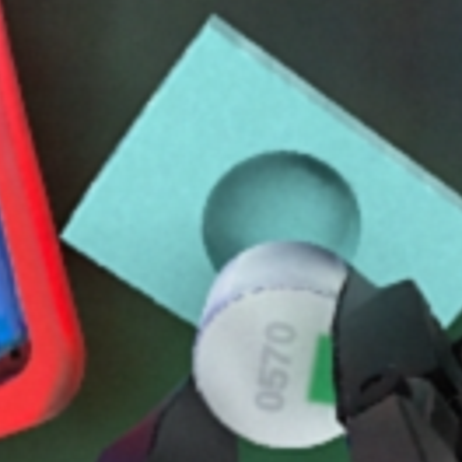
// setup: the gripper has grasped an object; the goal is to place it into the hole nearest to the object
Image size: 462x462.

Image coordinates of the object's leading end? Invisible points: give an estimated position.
x=289, y=318
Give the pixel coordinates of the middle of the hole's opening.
x=281, y=228
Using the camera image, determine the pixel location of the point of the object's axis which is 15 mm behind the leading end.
x=286, y=354
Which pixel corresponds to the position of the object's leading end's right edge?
x=374, y=308
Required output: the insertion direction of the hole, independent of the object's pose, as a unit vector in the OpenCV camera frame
[-0.16, -0.22, 0.96]
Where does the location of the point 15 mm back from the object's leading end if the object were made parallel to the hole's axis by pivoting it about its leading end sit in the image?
x=296, y=357
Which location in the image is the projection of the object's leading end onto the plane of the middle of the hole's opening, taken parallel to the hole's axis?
x=282, y=269
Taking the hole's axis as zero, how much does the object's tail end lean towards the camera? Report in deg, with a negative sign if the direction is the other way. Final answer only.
3
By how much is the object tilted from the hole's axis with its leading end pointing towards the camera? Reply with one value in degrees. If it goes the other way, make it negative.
-3
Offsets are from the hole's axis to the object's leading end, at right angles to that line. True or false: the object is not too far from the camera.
False
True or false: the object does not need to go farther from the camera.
True
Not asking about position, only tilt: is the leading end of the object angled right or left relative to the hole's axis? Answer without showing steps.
Right
